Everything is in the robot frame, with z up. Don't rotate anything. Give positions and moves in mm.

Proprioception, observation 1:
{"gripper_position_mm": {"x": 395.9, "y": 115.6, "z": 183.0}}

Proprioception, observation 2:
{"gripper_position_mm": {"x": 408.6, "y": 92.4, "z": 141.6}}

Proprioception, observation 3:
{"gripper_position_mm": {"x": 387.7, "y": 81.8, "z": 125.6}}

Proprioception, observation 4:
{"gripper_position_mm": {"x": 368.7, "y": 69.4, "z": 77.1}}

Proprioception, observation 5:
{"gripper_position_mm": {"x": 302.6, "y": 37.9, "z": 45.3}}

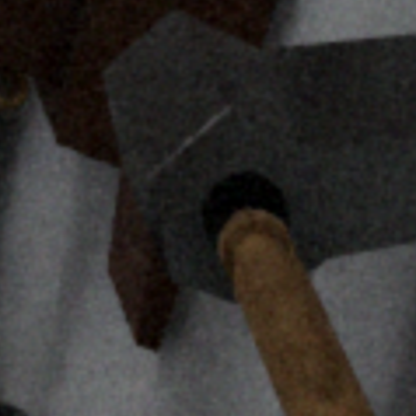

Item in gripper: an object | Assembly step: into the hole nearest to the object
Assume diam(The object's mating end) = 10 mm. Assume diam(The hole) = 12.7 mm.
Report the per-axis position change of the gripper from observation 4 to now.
{"x": -66.1, "y": -31.5, "z": -31.8}
